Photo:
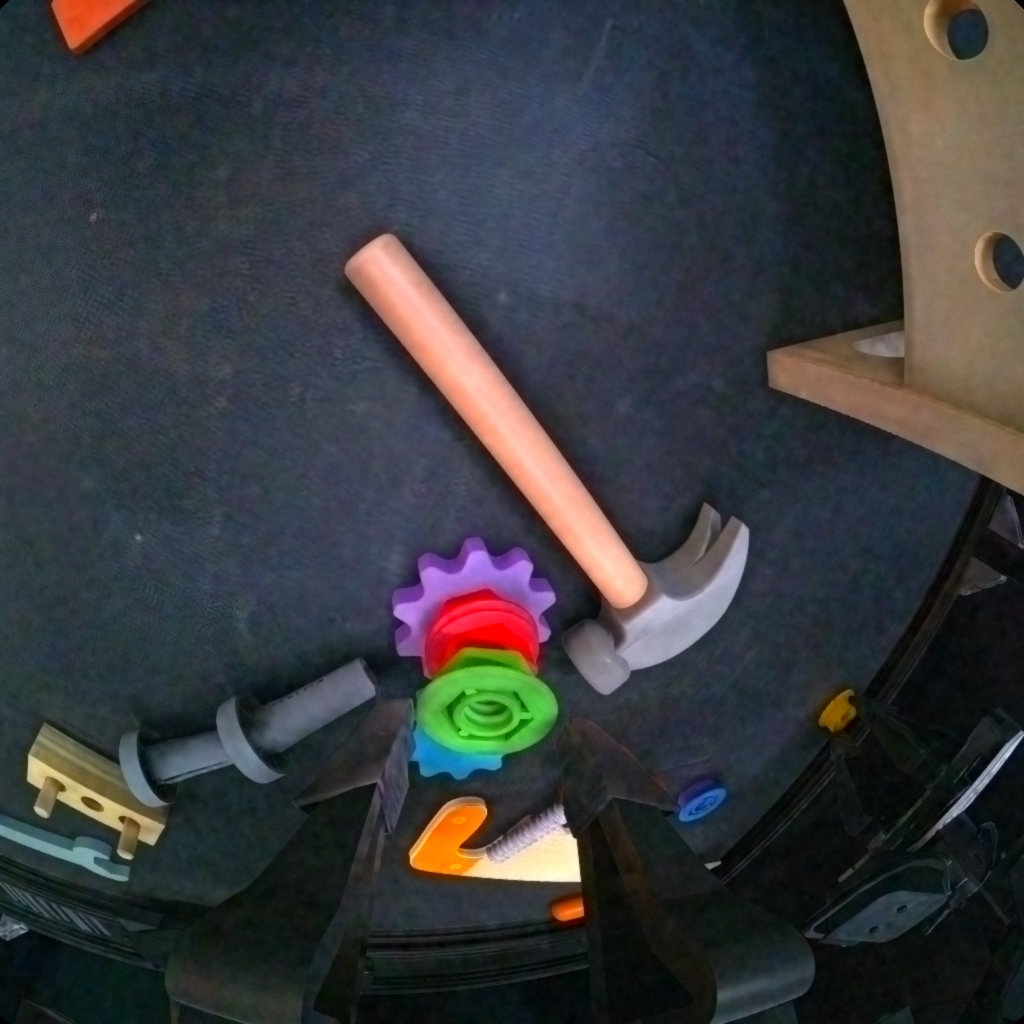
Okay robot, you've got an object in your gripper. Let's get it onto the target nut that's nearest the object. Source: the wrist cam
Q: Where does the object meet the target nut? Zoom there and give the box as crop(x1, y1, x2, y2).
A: crop(380, 550, 610, 780)
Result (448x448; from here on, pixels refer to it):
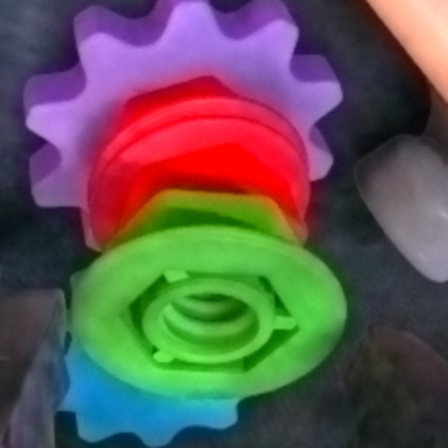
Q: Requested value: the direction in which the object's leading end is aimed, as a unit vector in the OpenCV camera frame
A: [-0.04, -0.46, 0.88]
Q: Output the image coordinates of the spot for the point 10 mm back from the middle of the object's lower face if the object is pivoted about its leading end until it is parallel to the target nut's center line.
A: (223, 308)
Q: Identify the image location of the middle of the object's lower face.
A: (207, 255)
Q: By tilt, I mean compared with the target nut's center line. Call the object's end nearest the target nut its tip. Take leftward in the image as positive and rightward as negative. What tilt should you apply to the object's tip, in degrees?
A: 12°
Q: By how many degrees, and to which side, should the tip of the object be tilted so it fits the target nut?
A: 12° to the left
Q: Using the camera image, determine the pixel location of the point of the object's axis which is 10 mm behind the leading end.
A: (208, 311)
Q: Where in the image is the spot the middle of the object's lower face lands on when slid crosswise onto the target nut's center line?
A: (225, 287)
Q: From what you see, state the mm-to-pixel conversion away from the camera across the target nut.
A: 4.8
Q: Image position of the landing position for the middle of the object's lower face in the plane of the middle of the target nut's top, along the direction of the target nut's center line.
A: (199, 227)
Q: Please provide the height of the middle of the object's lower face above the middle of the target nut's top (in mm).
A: 5.6
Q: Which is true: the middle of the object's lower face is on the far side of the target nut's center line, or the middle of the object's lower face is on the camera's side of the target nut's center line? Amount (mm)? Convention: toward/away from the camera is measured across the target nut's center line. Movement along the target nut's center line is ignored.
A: 7.4 mm to the camera's side
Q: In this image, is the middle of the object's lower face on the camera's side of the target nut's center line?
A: yes
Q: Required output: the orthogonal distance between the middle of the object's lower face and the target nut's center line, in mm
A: 7.4
